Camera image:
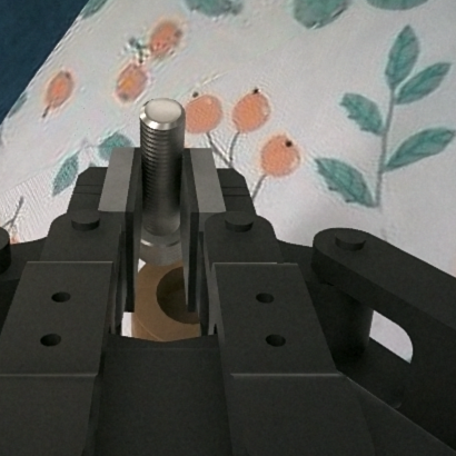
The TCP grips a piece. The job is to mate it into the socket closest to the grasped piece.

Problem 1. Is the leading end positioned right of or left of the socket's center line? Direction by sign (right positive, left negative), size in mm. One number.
-9
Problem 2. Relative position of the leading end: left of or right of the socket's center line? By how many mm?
Left, 9 mm
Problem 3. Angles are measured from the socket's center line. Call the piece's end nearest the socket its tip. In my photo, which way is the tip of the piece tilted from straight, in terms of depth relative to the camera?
Away from the camera
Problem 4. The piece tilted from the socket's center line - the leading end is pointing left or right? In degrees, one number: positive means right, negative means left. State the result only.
0
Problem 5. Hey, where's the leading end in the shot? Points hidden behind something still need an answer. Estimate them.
(160, 242)
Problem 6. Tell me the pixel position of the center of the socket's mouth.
(191, 293)
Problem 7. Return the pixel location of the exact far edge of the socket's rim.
(192, 265)
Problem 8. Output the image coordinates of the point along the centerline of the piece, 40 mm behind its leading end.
(162, 141)
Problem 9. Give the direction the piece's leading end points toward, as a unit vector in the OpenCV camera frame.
[-0.04, 0.62, 0.79]
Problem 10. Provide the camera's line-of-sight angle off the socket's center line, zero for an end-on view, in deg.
35°
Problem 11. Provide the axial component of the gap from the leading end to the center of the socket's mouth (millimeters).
24 mm
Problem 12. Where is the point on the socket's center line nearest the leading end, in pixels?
(195, 242)
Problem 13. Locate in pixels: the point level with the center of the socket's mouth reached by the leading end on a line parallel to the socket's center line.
(158, 294)
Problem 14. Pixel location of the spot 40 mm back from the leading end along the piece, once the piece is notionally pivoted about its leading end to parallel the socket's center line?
(163, 129)
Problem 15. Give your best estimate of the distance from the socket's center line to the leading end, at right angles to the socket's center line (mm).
10 mm
